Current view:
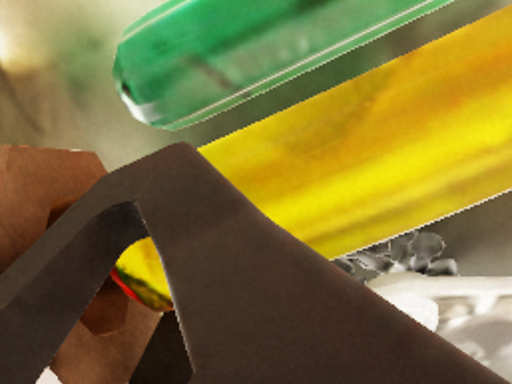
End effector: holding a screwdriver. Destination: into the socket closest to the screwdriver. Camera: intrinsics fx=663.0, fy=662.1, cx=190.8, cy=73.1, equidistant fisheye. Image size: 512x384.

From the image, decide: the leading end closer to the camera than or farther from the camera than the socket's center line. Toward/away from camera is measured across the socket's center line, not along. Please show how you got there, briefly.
Leading end at (122, 256), socket at (89, 264)
Gap along the axis ≈ 2.1 mm
Pushed straight in, it lands at (111, 260)
Its miss has a component of 22.9 px farther from the camera
Scale that way ≈ 3.79 px/mm
Offset = 22.9 / 3.79 = 6.0 mm
So: farther
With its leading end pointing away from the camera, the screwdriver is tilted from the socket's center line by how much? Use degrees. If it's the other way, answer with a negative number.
1
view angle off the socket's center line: 55 degrees
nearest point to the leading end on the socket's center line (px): (100, 261)
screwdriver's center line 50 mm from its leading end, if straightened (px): (443, 131)
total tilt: 1 degree
